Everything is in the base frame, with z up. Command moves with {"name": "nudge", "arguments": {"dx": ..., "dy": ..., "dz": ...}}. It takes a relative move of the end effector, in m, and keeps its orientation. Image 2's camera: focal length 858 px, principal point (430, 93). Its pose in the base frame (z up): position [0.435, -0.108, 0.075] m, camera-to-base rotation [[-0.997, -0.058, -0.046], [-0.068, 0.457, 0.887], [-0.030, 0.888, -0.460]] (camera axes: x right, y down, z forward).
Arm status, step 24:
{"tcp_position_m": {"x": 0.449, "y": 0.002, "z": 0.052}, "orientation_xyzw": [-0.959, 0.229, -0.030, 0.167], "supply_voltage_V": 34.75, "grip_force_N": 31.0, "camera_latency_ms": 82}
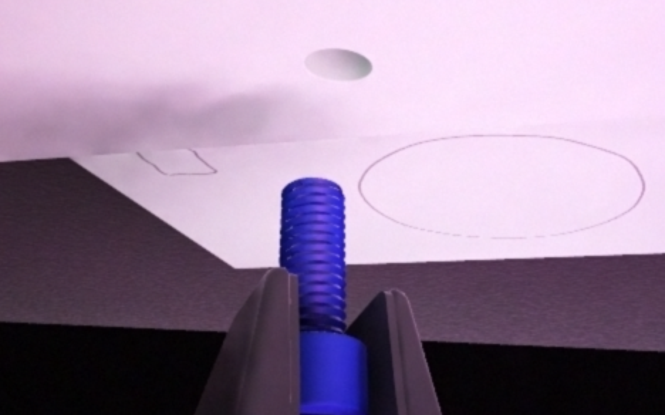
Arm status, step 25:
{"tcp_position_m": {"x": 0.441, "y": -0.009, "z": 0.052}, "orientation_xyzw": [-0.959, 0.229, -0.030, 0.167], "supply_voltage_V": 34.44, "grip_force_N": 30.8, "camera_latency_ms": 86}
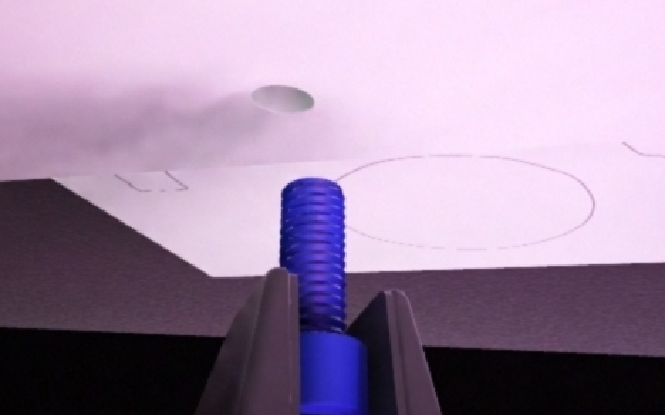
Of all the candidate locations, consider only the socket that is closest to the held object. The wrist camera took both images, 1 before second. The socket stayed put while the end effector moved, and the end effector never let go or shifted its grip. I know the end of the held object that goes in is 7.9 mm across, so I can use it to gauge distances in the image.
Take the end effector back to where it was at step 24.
{"name": "nudge", "arguments": {"dx": 0.008, "dy": 0.011, "dz": 0.000}}
